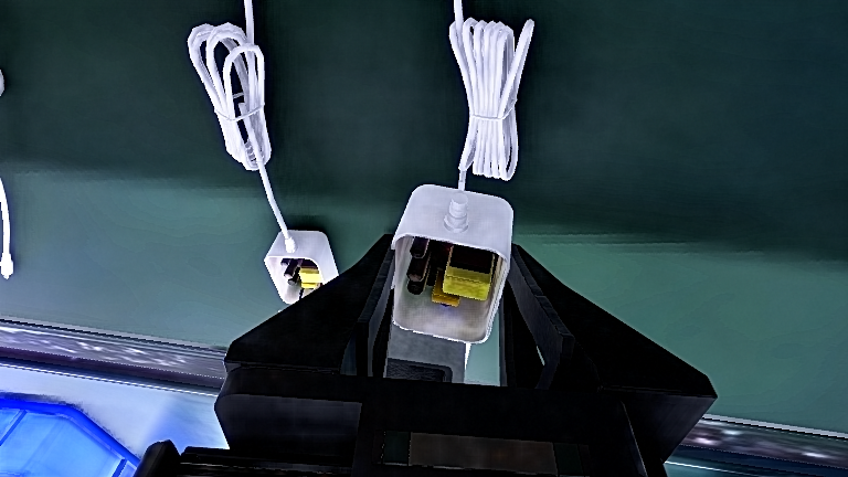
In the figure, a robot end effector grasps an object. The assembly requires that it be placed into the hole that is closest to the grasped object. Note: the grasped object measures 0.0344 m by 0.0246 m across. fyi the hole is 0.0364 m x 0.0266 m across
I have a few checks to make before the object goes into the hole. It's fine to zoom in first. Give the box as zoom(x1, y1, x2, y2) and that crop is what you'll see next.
zoom(200, 67, 610, 477)
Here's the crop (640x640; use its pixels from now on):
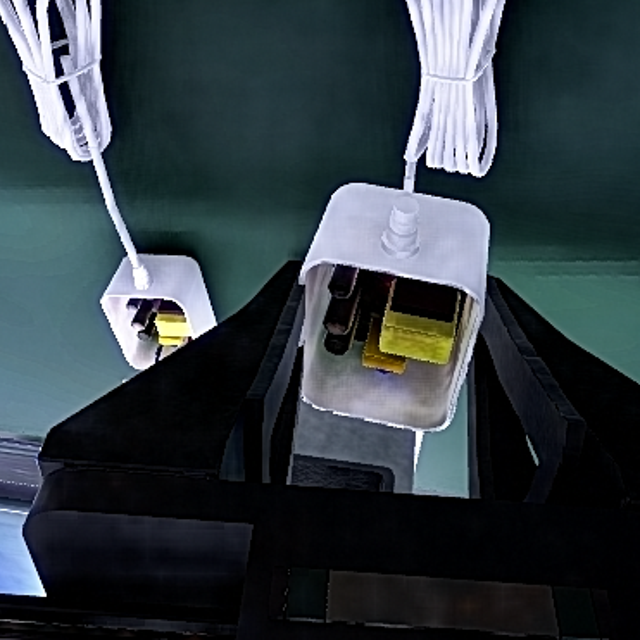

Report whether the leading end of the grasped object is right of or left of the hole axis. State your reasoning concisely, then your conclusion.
Leading end at (380, 378), hole at (322, 504)
Gap along the axis ≈ 63.4 mm
Pushed straight in, it lands at (358, 510)
Its miss has a component of 36.0 px right
Scale that way ≈ 3.39 px/mm
Offset = 36.0 / 3.39 = 10.6 mm
So: Right

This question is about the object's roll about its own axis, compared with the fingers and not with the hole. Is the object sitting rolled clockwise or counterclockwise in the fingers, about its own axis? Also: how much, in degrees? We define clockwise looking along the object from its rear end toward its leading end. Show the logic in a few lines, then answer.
Across its leading end, its midline runs from (320, 366) to (440, 391)
Square in the fingers, that would run from (319, 374) to (440, 383)
So it's rolled about 9° clockwise
So: 9 degrees clockwise

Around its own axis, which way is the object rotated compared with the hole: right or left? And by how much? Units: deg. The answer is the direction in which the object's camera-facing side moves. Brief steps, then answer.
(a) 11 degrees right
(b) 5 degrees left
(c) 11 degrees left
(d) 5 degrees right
Across its leading end, its midline runs from (320, 366) to (440, 391)
Matched to the hole, that would run from (319, 370) to (440, 387)
So it's rolled about 5° left
So: b

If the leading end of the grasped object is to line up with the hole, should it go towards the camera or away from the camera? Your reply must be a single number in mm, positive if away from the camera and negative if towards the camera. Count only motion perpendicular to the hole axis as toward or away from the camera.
0.2

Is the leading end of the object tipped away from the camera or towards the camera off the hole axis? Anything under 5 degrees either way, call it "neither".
neither

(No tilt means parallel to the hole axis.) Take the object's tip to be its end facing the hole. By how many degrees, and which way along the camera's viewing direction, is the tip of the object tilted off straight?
2° away from the camera

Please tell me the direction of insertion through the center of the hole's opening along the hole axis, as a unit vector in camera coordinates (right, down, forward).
[-0.07, 0.72, 0.69]

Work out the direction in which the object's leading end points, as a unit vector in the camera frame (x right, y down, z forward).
[-0.07, 0.70, 0.71]

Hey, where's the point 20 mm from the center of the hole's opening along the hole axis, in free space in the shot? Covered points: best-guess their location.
(326, 469)

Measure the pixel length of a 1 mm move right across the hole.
3.4

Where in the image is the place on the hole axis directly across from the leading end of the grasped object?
(335, 372)
